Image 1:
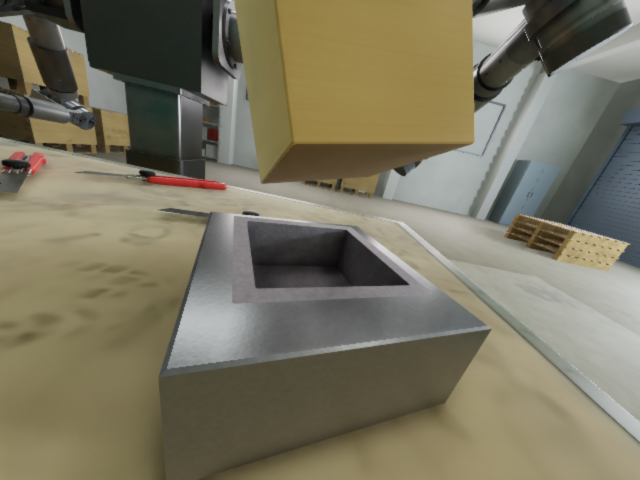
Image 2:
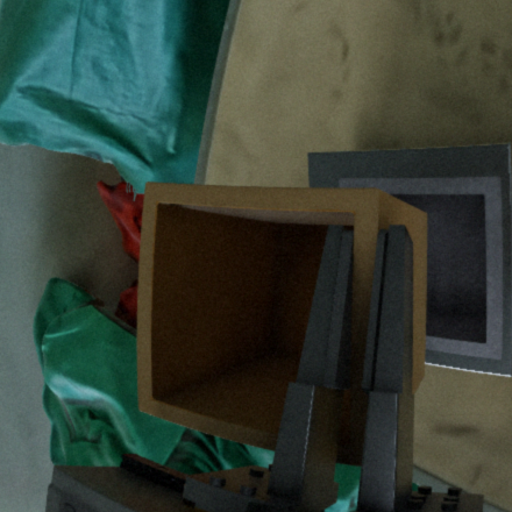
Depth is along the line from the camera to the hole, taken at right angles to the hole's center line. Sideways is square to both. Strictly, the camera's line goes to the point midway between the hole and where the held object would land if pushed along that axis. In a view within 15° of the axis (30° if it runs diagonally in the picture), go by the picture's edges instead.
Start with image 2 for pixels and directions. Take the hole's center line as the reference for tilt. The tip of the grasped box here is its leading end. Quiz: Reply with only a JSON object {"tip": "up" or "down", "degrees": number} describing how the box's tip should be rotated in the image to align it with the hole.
{"tip": "up", "degrees": 2}

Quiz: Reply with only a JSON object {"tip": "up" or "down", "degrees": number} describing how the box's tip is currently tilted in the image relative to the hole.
{"tip": "down", "degrees": 2}

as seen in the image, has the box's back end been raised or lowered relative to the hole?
it's been raised.

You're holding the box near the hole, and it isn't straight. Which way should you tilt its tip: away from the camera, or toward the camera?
toward

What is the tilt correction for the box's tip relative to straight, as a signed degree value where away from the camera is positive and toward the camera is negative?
-23°

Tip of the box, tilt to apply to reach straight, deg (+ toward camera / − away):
23°

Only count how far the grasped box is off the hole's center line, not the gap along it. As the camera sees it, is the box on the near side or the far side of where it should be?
the far side

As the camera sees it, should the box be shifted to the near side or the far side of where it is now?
the near side
